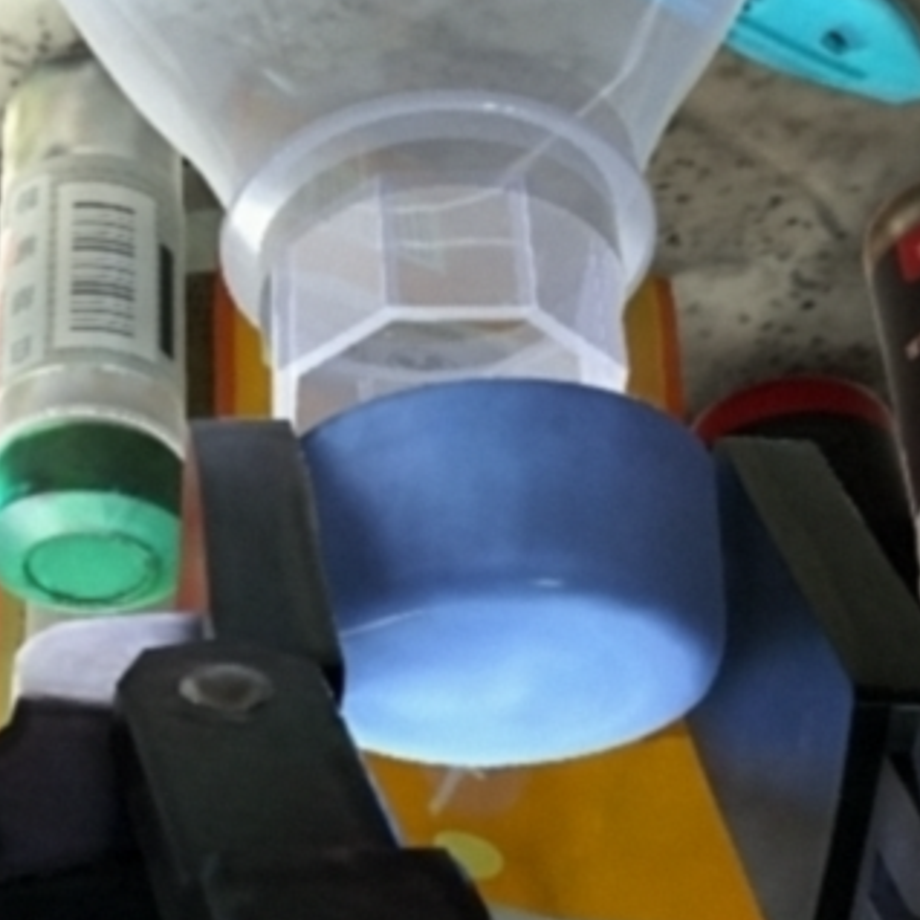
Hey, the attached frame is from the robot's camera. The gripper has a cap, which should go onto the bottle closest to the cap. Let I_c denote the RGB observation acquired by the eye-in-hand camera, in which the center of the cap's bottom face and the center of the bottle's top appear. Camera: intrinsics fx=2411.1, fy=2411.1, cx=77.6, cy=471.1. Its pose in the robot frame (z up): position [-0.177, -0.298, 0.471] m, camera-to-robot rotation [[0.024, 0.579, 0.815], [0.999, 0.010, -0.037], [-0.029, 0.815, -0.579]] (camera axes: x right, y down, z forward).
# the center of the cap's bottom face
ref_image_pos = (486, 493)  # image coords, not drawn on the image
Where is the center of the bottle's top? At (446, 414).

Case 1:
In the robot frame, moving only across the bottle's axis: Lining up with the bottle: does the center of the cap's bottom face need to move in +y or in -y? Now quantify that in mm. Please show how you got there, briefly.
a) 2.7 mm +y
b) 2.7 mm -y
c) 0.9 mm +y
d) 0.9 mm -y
Move right ≈ -2.4 mm, along [-0.15, 0.99, 0.00]
Move away from the camera ≈ -1.9 mm, along [0.99, 0.15, 0.00]
y: -2.4 × 0.99 + -1.9 × 0.15 = -2.7 mm
=> b
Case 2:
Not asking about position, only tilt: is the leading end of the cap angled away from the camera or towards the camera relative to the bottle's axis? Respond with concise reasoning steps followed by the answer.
If it were straight, the cap would be seen about 55° from end-on
It's seen about 61° from end-on
Its tail end leans 61 - 55 = 6° away from the camera, so its leading end points towards the camera
=> towards
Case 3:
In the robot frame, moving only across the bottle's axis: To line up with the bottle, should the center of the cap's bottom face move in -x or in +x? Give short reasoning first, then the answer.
Move right ≈ -2.4 mm, along [-0.15, 0.99, 0.00]
Move away from the camera ≈ -1.9 mm, along [0.99, 0.15, 0.00]
x: -2.4 × -0.15 + -1.9 × 0.99 = -1.5 mm
=> -x
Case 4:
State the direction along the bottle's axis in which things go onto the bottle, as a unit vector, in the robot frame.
[0.00, 0.00, -1.00]
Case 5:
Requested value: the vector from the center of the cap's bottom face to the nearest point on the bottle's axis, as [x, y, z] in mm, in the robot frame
[-1.5, -2.6, 0.0]
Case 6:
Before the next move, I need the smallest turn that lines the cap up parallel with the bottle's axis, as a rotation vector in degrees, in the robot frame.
[0, -6, 0]
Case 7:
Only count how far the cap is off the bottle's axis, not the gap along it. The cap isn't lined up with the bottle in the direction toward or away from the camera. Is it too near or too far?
Too far
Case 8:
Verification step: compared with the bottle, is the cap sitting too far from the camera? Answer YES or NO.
YES
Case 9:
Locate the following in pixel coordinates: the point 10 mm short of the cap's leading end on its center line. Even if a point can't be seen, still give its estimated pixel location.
(494, 617)
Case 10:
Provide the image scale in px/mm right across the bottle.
13.9
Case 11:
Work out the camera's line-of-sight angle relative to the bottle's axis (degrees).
53
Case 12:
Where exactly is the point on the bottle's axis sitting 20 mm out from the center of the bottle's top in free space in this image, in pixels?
(463, 650)
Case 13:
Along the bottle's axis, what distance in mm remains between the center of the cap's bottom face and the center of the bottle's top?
5.8 mm
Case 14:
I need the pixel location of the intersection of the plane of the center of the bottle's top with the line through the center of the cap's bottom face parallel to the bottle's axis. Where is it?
(480, 427)
